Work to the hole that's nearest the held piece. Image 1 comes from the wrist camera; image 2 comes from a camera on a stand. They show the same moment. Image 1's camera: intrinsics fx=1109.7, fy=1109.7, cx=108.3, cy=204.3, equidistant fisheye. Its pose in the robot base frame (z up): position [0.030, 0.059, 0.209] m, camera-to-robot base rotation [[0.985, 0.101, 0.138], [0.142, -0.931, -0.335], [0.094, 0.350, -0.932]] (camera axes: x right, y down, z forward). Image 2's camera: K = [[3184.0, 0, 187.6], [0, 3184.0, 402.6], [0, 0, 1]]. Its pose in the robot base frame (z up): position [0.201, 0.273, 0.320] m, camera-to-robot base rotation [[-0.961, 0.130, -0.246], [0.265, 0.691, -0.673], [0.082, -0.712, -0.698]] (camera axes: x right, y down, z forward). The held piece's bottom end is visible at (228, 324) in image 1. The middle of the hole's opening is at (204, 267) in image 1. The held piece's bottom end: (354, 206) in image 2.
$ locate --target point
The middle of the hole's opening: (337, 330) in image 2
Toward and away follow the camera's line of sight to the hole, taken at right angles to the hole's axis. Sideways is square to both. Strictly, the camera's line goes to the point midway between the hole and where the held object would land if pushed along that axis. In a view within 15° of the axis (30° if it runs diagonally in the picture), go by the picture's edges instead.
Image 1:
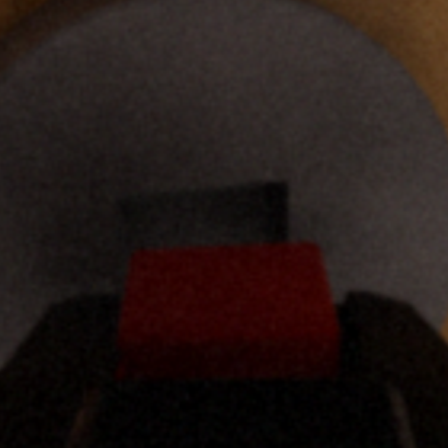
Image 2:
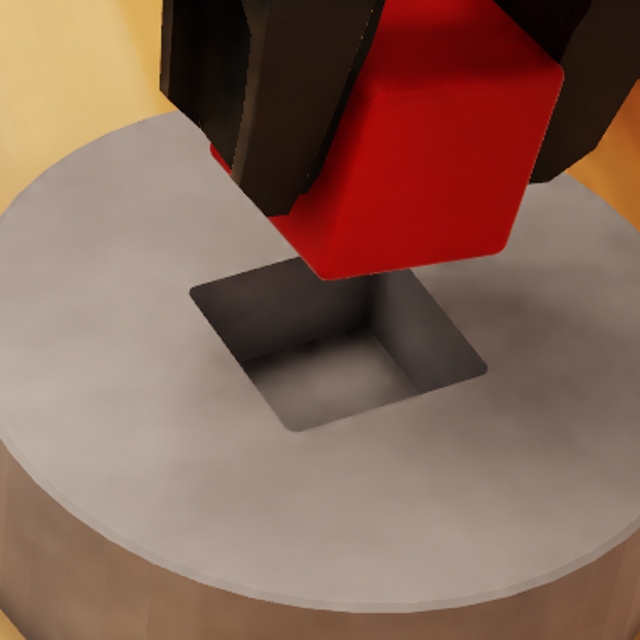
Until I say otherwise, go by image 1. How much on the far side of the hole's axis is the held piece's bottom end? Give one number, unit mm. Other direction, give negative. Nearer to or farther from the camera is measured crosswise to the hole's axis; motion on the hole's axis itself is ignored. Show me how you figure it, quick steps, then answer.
Image 1: leading end at (228, 324), hole at (204, 267)
Image 2: leading end at (354, 206), hole at (337, 330)
Let g be the gap along the axis, d the offset away from image 1's camera, and s the offset to the right in image 1
s ≈ 0.0 mm
In image 1 it looks 9.9 mm out along the axis: 0.44 g + 0.9 d = 9.9
In image 2 it looks 16.2 mm out along the axis: 0.74 g + 0.39 d - 0.55 s = 16.2
Solving: g = 21.7 mm, d = 0.4 mm
Final answer: 0.4
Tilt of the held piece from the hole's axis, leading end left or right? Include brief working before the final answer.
Leading end at (228, 324)
10 mm back along its center line: (229, 356)
If it were straight, that would be at (241, 353)
The difference has a component of 12.4 px left
At about 6.54 px/mm, that's 12.4 / 6.54 = 1.9 mm
Its tail end leans asin(1.9 / 10) = 11° that way, so its leading end points right
Final answer: right
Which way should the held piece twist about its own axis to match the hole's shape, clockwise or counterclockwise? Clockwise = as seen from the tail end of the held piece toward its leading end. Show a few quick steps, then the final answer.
Across its leading end, its midline runs from (137, 327) to (320, 319)
Matched to the hole, that would run from (137, 325) to (320, 322)
So it's rolled about 2° counterclockwise
Final answer: clockwise
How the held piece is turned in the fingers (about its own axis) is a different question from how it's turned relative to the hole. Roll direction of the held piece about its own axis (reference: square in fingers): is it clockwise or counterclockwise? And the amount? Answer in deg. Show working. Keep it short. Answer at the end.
Across its leading end, its midline runs from (137, 327) to (320, 319)
Square in the fingers, that would run from (137, 324) to (320, 323)
So it's rolled about 3° counterclockwise
Final answer: counterclockwise, 3°
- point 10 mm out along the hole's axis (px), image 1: (214, 291)
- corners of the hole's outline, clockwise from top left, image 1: (113, 196), (287, 180), (287, 333), (123, 350)
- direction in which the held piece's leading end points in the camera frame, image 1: [0.09, -0.40, 0.91]
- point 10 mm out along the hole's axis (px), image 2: (346, 275)
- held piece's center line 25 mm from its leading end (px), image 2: (405, 43)
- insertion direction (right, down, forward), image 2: [-0.08, 0.71, 0.70]
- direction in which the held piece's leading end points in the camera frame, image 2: [-0.22, 0.78, 0.59]
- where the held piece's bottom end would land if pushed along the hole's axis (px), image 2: (334, 328)
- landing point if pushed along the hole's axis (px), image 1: (205, 269)
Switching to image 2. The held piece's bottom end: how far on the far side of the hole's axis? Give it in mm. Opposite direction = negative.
0.2
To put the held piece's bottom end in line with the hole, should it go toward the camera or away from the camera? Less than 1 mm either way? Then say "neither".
neither
